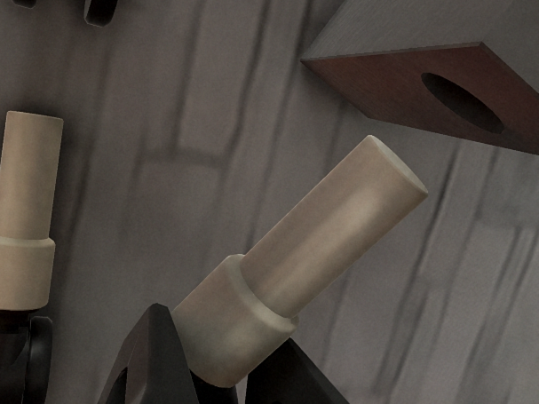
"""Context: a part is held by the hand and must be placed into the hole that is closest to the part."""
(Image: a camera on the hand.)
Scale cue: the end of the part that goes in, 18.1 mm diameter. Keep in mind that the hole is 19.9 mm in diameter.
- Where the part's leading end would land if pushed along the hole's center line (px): [462, 83]
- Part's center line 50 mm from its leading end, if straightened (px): [235, 373]
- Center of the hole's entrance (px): [461, 103]
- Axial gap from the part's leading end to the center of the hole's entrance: 18.4 mm
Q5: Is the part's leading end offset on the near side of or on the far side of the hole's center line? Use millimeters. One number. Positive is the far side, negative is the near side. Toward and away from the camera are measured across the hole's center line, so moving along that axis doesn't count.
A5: -12.1
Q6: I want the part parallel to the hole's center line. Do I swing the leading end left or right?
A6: Left
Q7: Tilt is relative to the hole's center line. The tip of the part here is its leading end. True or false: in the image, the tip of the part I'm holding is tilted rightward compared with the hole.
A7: True
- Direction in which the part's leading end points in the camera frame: [0.67, -0.68, -0.29]
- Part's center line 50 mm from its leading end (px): [221, 330]
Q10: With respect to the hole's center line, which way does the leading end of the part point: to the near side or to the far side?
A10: Near side
